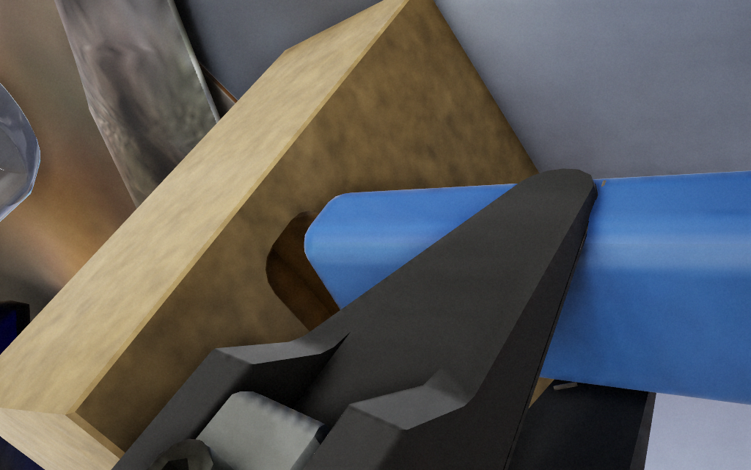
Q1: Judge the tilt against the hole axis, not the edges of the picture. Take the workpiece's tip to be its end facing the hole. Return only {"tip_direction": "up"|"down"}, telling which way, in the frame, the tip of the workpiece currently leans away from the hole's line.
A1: {"tip_direction": "up"}

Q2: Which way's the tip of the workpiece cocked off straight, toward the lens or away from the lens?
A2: Toward

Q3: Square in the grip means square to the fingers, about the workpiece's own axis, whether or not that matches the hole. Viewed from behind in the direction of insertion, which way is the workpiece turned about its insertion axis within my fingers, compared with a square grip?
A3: Clockwise

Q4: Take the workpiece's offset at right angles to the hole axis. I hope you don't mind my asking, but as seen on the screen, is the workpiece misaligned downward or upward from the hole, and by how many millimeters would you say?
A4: Upward, 2.8 mm

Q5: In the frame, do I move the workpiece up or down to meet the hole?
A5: down

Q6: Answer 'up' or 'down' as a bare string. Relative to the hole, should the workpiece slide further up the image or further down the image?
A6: down
